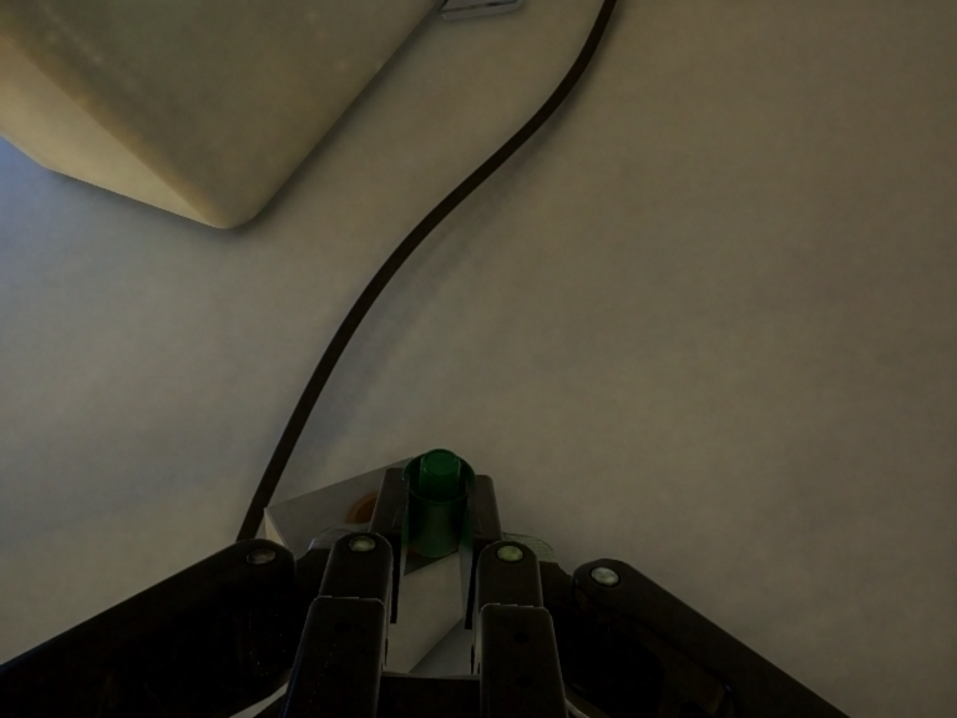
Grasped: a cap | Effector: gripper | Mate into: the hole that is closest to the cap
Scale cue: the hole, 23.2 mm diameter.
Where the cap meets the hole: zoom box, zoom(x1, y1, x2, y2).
zoom(320, 408, 630, 718)
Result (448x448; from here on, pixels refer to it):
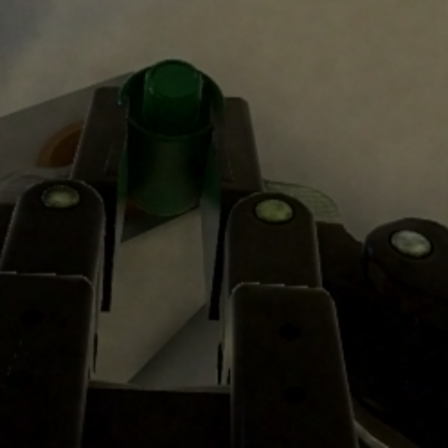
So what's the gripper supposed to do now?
Tilt the cap's tail end 4° away from the viewer, pivoting on its leading end. Shift the cap 10.9 mm to the left and 6.4 mm away from the viewer. Then push it straight in.
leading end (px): (164, 182)
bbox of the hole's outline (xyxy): [48, 124, 167, 211]
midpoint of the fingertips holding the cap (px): (168, 137)
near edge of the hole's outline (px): (102, 211)
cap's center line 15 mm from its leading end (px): (169, 127)
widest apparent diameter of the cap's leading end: 83 px
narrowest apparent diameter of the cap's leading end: 67 px
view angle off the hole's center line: 45°
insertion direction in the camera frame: [-0.11, 0.85, 0.51]
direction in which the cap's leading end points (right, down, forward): [-0.10, 0.81, 0.57]
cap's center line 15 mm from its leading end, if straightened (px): (170, 123)
